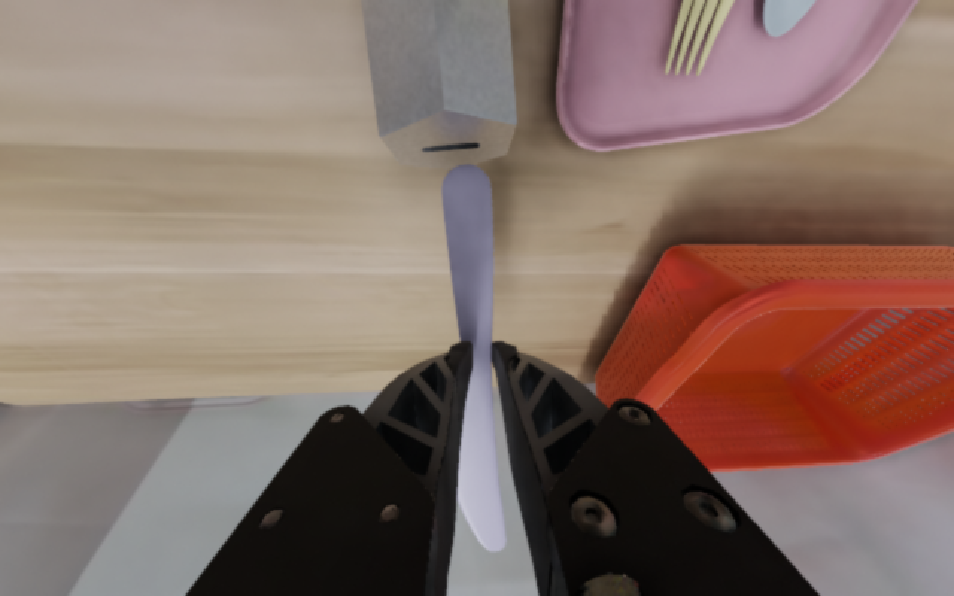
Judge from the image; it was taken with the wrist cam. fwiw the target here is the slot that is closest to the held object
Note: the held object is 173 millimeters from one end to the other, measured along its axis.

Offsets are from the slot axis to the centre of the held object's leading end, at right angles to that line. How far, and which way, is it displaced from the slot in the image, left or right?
5 mm right

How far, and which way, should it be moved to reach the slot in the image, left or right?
5 mm left

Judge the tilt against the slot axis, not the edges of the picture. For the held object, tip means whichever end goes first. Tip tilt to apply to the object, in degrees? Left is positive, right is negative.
+3°

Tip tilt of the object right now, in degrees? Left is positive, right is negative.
-3°

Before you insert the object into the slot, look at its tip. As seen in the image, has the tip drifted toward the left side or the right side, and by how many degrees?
The right side, 3 degrees
